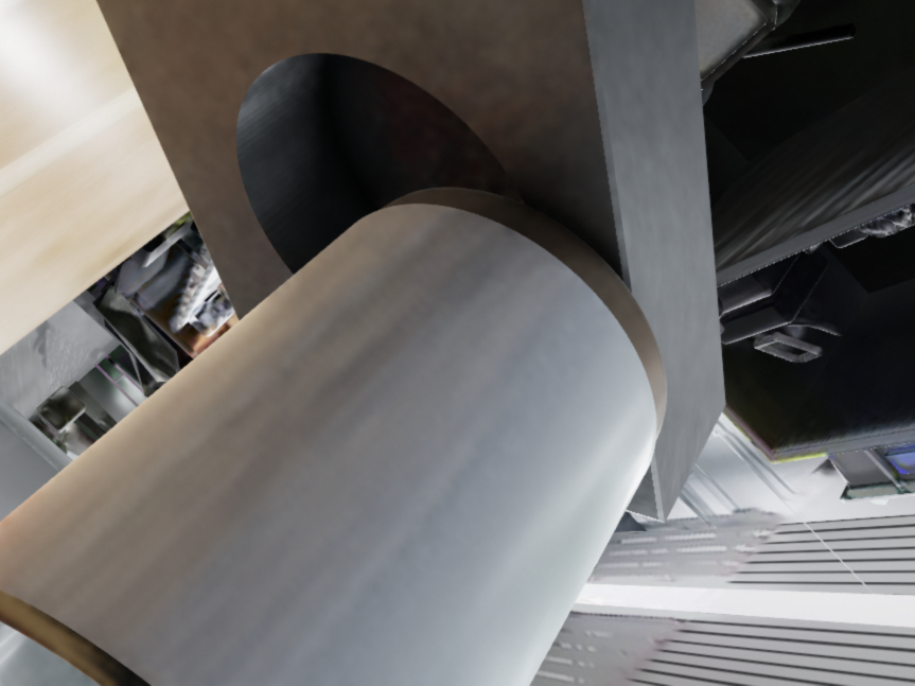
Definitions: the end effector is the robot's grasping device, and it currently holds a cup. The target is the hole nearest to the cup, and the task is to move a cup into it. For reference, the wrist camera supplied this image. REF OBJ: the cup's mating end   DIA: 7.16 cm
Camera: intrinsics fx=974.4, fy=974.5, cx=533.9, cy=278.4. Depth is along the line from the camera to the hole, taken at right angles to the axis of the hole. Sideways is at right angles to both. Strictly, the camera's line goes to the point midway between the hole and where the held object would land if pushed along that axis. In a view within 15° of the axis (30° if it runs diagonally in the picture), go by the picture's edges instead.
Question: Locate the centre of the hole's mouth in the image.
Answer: (383, 226)

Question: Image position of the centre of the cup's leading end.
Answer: (508, 337)

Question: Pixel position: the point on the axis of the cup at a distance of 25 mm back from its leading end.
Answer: (438, 422)

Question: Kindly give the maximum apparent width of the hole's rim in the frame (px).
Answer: 379

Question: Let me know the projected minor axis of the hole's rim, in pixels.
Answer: 228

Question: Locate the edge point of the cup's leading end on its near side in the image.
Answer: (605, 250)

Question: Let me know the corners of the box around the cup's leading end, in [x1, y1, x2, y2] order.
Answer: [364, 183, 669, 469]

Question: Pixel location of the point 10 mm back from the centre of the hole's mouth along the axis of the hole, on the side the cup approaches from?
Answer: (352, 255)

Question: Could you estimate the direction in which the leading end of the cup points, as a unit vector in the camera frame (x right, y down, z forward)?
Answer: [0.47, -0.56, 0.69]

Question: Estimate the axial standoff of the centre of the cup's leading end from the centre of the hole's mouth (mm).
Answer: 2

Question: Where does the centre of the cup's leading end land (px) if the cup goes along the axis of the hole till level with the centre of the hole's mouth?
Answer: (512, 331)

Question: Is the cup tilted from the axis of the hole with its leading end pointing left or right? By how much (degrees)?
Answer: 1 degree right

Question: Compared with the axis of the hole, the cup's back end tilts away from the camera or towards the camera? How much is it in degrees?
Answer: 2 degrees towards

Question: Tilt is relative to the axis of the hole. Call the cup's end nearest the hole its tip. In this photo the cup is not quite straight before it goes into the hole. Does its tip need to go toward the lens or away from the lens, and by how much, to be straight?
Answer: Toward the lens, 2°

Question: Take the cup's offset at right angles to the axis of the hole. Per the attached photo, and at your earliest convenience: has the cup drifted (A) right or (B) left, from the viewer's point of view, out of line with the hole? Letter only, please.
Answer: A

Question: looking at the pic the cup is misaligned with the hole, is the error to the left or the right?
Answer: to the right
